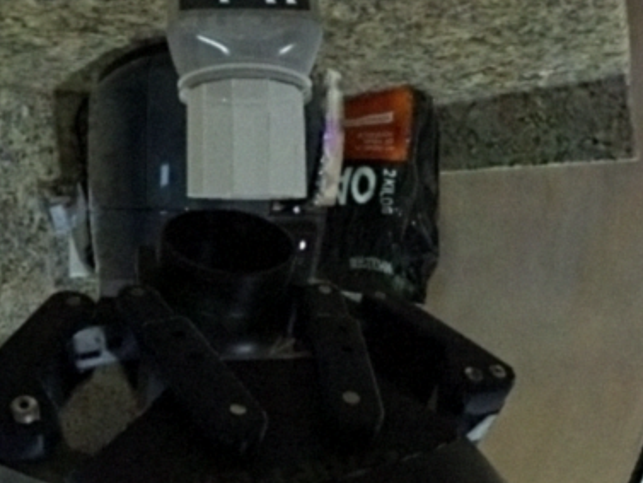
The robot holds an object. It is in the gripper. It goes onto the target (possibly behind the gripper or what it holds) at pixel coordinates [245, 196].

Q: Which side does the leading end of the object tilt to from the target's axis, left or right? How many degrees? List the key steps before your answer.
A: Leading end at (229, 236)
30 mm back along its center line: (217, 307)
If it were straight, that would be at (226, 324)
The difference has a component of 10.6 px left
At about 2.82 px/mm, that's 10.6 / 2.82 = 3.8 mm
Its rear end leans asin(3.8 / 30) = 7° that way, so its leading end points right
Final answer: 7° right
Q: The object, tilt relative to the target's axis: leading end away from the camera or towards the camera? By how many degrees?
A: 25° towards
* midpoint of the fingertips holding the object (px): (208, 264)
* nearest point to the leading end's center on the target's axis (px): (245, 235)
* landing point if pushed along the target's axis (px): (230, 195)
